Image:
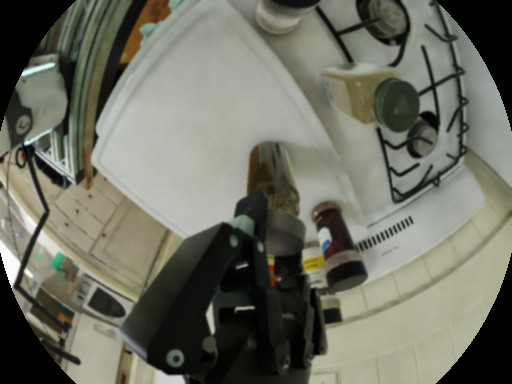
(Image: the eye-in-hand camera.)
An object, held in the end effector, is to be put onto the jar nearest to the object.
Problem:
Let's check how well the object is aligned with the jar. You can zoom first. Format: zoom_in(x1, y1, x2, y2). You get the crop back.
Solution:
zoom_in(240, 180, 340, 280)
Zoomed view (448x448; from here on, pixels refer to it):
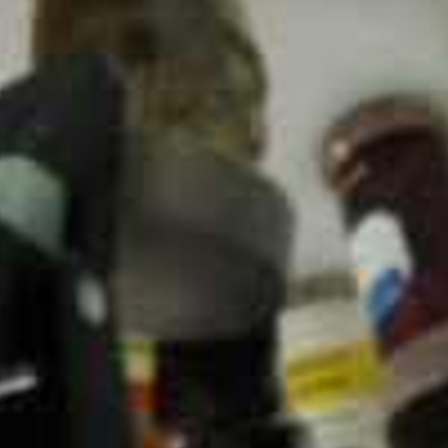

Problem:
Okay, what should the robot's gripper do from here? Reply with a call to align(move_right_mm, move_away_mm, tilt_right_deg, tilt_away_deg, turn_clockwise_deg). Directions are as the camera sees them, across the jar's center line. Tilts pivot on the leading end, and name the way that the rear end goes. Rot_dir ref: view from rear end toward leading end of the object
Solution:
align(0.2, -2.2, 14, -8, 0)

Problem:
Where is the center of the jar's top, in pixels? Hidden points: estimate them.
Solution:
(153, 151)

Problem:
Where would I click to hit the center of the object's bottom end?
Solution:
(157, 211)

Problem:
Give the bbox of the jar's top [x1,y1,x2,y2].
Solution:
[37, 63, 268, 223]

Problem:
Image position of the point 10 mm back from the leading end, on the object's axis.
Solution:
(145, 266)

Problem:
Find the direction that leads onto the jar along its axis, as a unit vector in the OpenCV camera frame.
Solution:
[0.01, -0.64, 0.77]

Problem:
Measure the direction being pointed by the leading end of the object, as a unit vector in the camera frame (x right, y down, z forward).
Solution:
[0.23, -0.74, 0.63]

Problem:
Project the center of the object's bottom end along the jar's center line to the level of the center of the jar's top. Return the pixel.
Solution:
(152, 160)
